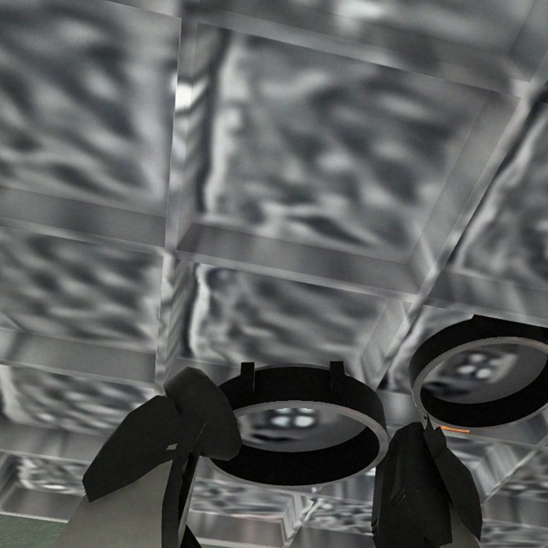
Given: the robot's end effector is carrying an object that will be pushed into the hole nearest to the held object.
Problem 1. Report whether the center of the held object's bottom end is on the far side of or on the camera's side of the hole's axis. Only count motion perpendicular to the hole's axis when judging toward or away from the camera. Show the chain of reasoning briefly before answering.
Leading end at (291, 407), hole at (276, 347)
Gap along the axis ≈ 23.9 mm
Pushed straight in, it lands at (292, 340)
Its miss has a component of 7.7 px towards the camera
Scale that way ≈ 2.24 px/mm
Offset = 7.7 / 2.24 = 3.4 mm
Answer: camera's side
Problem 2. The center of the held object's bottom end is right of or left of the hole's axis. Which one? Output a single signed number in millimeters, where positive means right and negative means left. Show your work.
Leading end at (291, 407), hole at (276, 347)
Gap along the axis ≈ 23.9 mm
Pushed straight in, it lands at (292, 340)
Its miss has a component of 16.4 px right
Scale that way ≈ 3.29 px/mm
Offset = 16.4 / 3.29 = 5.0 mm
Answer: +5.0
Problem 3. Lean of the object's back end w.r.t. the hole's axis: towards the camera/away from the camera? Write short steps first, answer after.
If it were straight, the object would be seen about 55° from end-on
It's seen about 61° from end-on
Its back end leans 61 - 55 = 6° away from the camera, so its leading end points towards the camera
Answer: away
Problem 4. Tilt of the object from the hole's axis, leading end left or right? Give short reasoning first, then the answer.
Leading end at (291, 407)
10 mm back along its center line: (292, 444)
If it were straight, that would be at (291, 442)
The difference has a component of 1.6 px right
At about 4.03 px/mm, that's 1.6 / 4.03 = 0.4 mm
Its back end leans asin(0.4 / 10) = 2° that way, so its leading end points left
Answer: left
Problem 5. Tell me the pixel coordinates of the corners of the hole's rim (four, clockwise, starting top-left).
(175, 258), (413, 302), (352, 415), (163, 384)
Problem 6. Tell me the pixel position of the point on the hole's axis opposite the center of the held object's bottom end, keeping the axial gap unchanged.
(272, 414)
